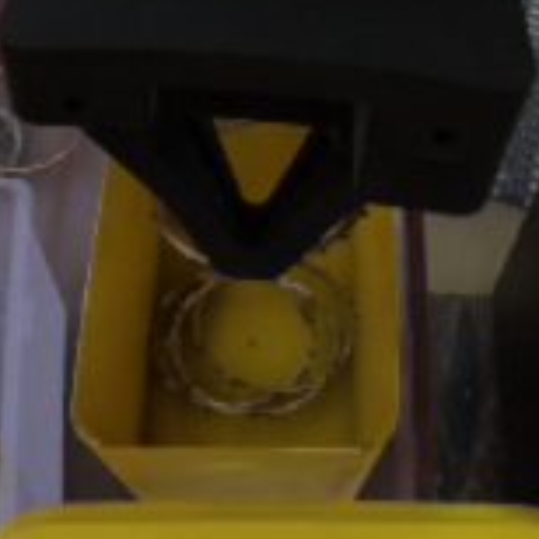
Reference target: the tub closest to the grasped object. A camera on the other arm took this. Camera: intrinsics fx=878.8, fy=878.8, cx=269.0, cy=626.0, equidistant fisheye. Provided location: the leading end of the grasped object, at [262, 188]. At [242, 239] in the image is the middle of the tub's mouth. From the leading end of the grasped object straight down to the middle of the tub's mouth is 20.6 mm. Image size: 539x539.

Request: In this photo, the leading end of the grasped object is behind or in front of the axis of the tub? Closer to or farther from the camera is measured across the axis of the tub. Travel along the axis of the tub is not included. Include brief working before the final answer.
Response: Leading end at [262, 188], tub at [242, 239]
Gap along the axis ≈ 20.6 mm
Pushed straight in, it lands at [263, 232]
Its miss has a component of 5.3 px away from the viewer
Scale that way ≈ 2.96 px/mm
Offset = 5.3 / 2.96 = 1.8 mm
Answer: behind

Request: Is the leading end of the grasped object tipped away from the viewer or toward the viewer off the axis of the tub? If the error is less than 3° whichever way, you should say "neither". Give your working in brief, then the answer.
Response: If it were straight, the grasped object would be seen about 37° from end-on
It's seen about 45° from end-on
Its rear end leans 45 - 37 = 8° away from the viewer, so its leading end points toward the viewer
Answer: toward

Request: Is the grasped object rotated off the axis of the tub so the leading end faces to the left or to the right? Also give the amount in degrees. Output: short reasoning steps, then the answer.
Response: Leading end at [262, 188]
10 mm back along its center line: [255, 161]
If it were straight, that would be at [261, 165]
The difference has a component of 5.1 px to the left
At about 4.13 px/mm, that's 5.1 / 4.13 = 1.2 mm
Its rear end leans asin(1.2 / 10) = 7° that way, so its leading end points to the right
Answer: 7° right

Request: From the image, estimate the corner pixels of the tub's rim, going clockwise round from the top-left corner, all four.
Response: [122, 81], [384, 83], [394, 454], [72, 447]

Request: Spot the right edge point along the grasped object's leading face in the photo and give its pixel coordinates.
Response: [376, 176]

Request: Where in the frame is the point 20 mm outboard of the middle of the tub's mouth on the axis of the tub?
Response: [239, 197]

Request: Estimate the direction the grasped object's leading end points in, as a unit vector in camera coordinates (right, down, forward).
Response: [0.14, 0.27, 0.95]

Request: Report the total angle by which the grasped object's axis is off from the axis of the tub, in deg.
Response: 10
